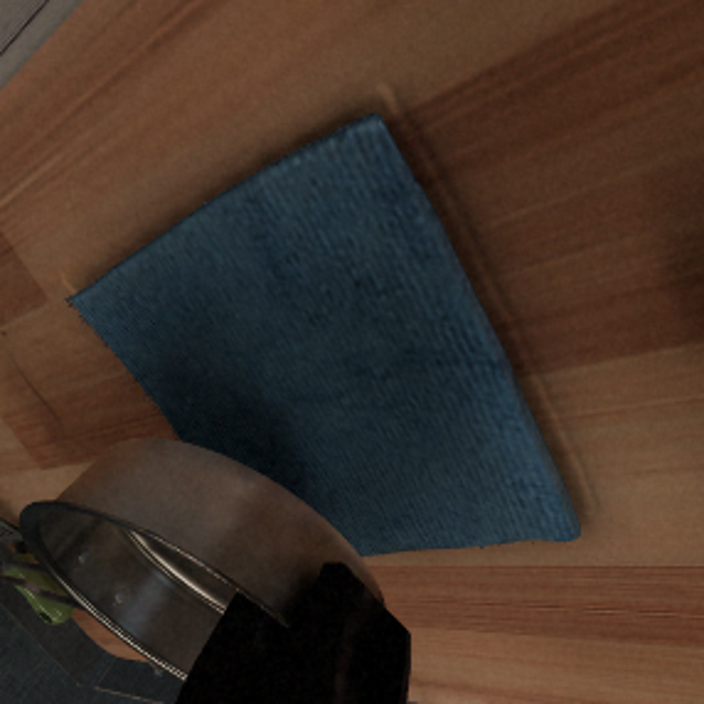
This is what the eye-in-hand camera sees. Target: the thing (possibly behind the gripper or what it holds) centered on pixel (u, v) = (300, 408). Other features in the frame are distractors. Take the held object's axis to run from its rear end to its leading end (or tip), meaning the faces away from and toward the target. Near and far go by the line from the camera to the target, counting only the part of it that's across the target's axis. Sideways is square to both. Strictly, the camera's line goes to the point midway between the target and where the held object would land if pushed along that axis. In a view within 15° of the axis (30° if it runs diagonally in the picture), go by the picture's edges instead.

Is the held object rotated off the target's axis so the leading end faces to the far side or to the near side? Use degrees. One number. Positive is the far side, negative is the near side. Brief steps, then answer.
If it were straight, the held object would be seen about 57° from end-on
It's seen about 66° from end-on
Its rear end leans 66 - 57 = 9° to the far side, so its leading end points to the near side
So: -9
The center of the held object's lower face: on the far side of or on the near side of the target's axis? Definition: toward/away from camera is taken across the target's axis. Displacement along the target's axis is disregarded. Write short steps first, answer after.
Leading end at (237,547), target at (300,408)
Gap along the axis ≈ 28.5 mm
Pushed straight on, it lands at (279,482)
Its miss has a component of 72.9 px to the far side
Scale that way ≈ 2.36 px/mm
Offset = 72.9 / 2.36 = 30.9 mm
So: Far side
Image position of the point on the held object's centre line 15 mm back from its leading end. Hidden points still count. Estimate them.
(209,591)
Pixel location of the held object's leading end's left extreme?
(109,462)
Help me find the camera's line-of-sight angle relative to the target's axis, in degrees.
43 degrees
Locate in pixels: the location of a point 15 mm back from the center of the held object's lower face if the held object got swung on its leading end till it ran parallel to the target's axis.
(210,588)
